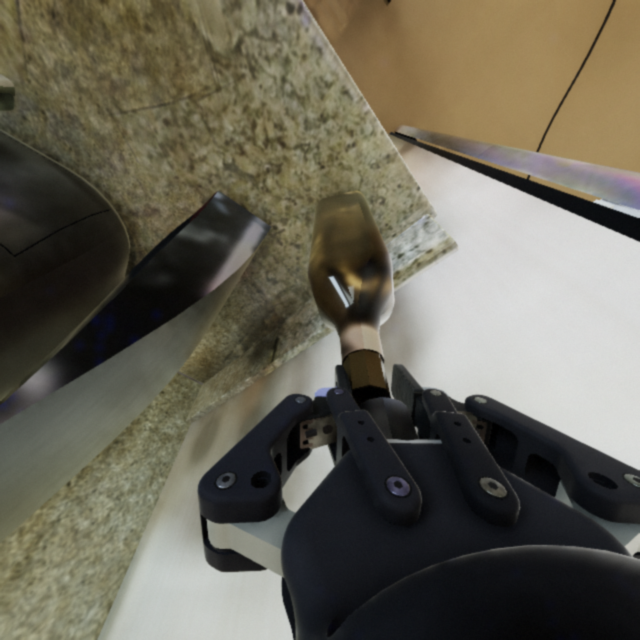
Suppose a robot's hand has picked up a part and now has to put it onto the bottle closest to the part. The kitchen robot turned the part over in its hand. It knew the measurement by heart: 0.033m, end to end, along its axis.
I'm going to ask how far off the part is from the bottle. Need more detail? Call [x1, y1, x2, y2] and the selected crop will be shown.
[320, 360, 430, 470]
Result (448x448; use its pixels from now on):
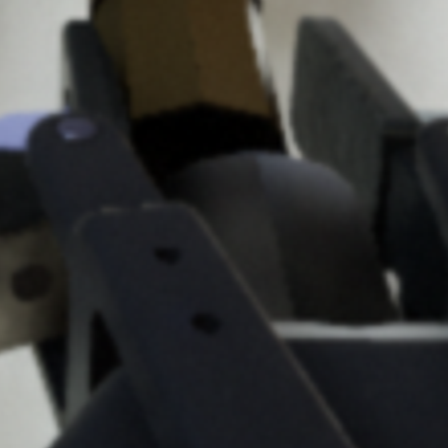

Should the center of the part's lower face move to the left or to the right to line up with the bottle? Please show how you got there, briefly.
Leading end at (243, 220), bottle at (195, 156)
Gap along the axis ≈ 8.1 mm
Pushed straight on, it lands at (234, 166)
Its miss has a component of 36.8 px to the right
Scale that way ≈ 7.28 px/mm
Offset = 36.8 / 7.28 = 5.1 mm
Answer: Left

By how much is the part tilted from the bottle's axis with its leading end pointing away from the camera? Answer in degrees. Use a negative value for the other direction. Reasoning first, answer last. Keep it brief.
If it were straight, the part would be seen about 61° from end-on
It's seen about 56° from end-on
Its back end leans 61 - 56 = 5° nearer to the camera, so its leading end points further from the camera
Answer: +5

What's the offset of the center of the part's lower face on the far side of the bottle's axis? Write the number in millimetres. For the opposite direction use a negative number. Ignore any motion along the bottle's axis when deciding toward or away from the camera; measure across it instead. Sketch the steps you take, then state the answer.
Leading end at (243, 220), bottle at (195, 156)
Gap along the axis ≈ 8.1 mm
Pushed straight on, it lands at (234, 166)
Its miss has a component of 13.6 px further from the camera
Scale that way ≈ 3.98 px/mm
Offset = 13.6 / 3.98 = 3.4 mm
Answer: +3.4

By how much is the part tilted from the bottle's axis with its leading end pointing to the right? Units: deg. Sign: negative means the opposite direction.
-2
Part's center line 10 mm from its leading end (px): (258, 290)
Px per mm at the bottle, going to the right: 7.3
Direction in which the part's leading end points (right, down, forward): [0.01, -0.57, 0.82]
